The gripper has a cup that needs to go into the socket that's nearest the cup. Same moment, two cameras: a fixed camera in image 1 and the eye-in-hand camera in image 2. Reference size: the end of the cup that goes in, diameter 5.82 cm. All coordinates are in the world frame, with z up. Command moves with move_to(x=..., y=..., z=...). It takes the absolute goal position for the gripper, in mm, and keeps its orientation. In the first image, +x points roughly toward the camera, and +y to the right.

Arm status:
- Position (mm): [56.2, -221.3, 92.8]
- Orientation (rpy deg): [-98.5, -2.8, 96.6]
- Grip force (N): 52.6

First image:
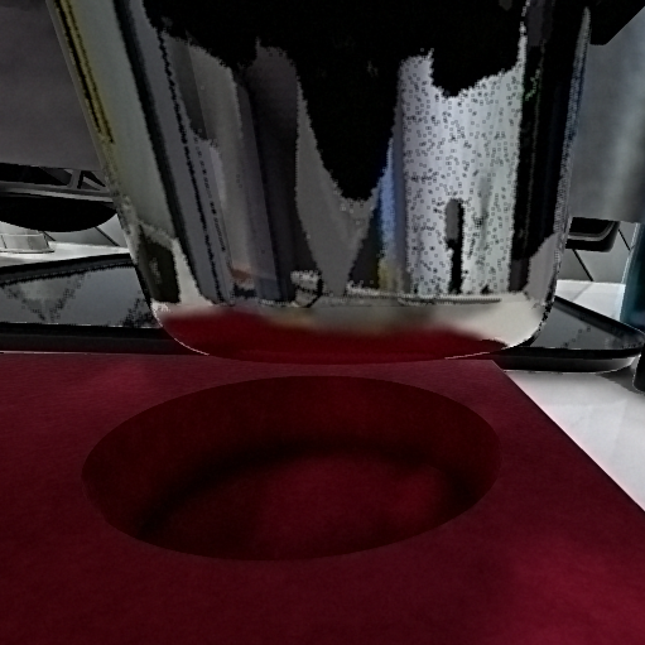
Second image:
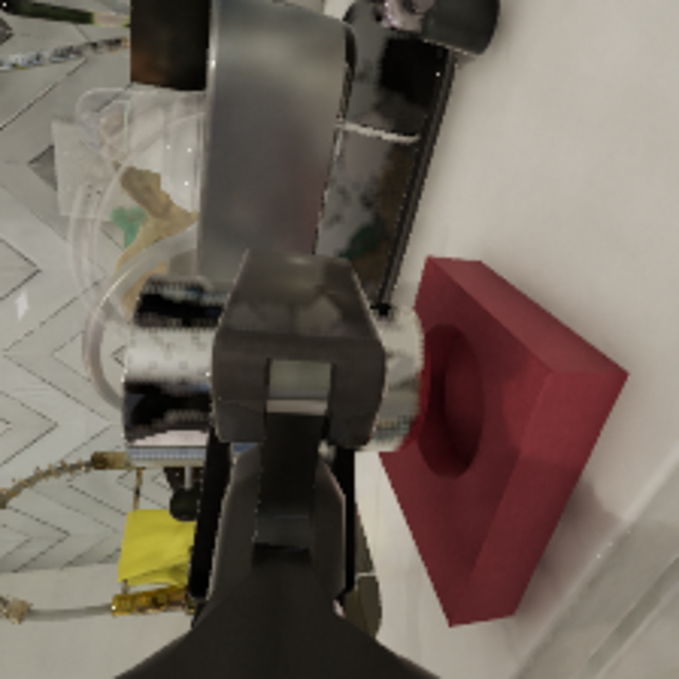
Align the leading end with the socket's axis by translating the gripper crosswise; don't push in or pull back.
move_to(x=59.9, y=-229.9, z=92.8)
